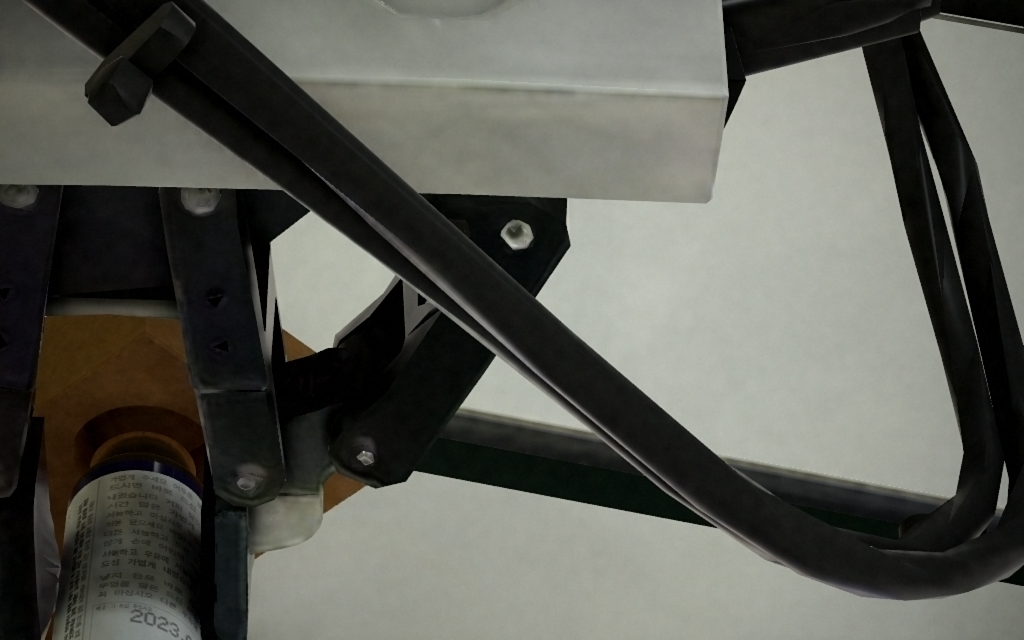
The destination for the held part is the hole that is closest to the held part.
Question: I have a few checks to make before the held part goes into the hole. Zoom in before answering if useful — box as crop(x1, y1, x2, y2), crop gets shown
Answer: crop(50, 300, 390, 640)
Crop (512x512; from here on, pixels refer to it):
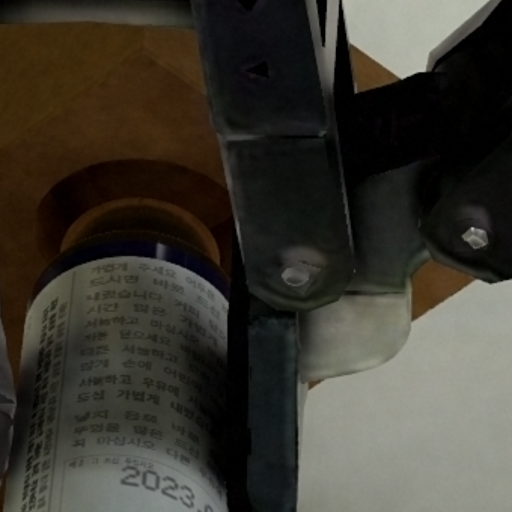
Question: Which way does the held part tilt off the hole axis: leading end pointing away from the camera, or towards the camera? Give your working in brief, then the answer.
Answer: If it were straight, the held part would be seen about 48° from end-on
It's seen about 40° from end-on
Its tail end leans 48 - 40 = 8° towards the camera, so its leading end points away from the camera
So: away
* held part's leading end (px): (140, 259)
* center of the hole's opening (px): (142, 233)
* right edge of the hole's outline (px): (250, 241)
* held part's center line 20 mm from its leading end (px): (129, 375)
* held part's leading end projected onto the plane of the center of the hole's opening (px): (142, 229)
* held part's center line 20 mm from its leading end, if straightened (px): (128, 392)
